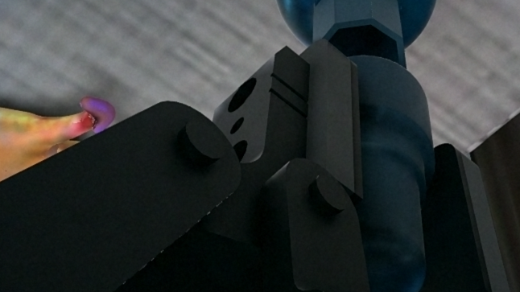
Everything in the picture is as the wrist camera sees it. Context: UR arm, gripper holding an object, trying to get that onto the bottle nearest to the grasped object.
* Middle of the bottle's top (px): (360, 59)
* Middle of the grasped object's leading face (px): (363, 111)
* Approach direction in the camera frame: [-0.06, -0.56, 0.83]
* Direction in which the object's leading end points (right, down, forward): [-0.05, -0.58, 0.81]
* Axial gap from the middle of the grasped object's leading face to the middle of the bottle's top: 16 mm
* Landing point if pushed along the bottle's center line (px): (360, 66)

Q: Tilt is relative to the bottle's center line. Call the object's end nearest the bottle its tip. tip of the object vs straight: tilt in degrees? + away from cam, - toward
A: -2°

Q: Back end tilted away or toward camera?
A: away

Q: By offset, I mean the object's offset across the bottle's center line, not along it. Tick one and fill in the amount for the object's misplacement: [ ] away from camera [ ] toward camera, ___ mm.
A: Away from camera, 2 mm

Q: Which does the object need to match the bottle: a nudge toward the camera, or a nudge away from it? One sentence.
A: It needs a nudge toward the camera.

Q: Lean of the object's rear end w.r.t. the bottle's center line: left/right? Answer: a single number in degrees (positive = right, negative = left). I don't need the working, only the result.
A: -1
